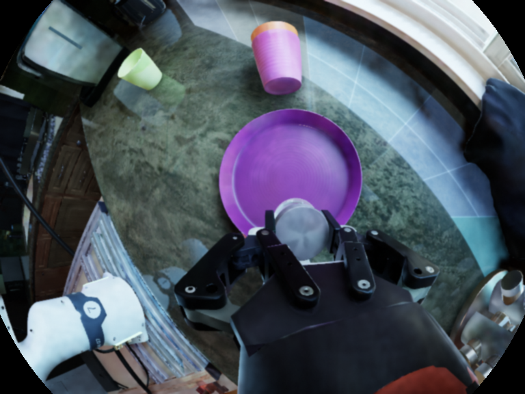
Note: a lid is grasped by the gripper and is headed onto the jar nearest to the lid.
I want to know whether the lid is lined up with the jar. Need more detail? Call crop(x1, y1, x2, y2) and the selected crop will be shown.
crop(240, 170, 350, 280)
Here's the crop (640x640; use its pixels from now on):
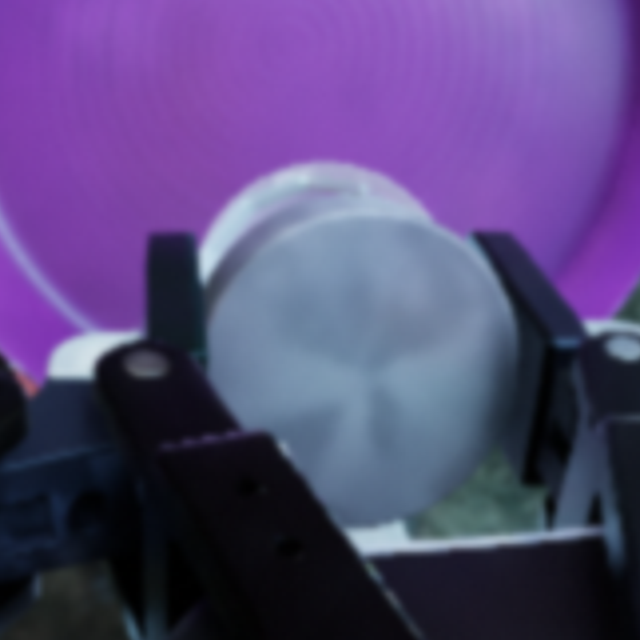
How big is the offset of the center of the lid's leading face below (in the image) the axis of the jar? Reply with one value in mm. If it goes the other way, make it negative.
+6
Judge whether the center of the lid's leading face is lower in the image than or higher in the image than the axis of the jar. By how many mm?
6 mm lower
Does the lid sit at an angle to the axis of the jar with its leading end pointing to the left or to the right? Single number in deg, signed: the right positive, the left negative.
-14
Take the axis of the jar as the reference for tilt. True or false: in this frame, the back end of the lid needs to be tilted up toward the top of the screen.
True
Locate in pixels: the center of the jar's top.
(314, 301)
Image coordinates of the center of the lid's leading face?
(341, 347)
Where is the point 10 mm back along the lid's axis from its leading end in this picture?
(355, 366)
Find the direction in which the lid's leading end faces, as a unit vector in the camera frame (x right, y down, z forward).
[0.00, -0.09, 1.00]
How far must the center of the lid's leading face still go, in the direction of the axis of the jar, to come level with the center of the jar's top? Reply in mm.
Unclear when looking along the axis: roughly 0 to 14 mm. A look from the side would settle it.
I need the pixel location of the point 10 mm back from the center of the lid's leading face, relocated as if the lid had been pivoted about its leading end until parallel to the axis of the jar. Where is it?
(336, 353)
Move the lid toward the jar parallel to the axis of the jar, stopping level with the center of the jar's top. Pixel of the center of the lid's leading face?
(345, 343)
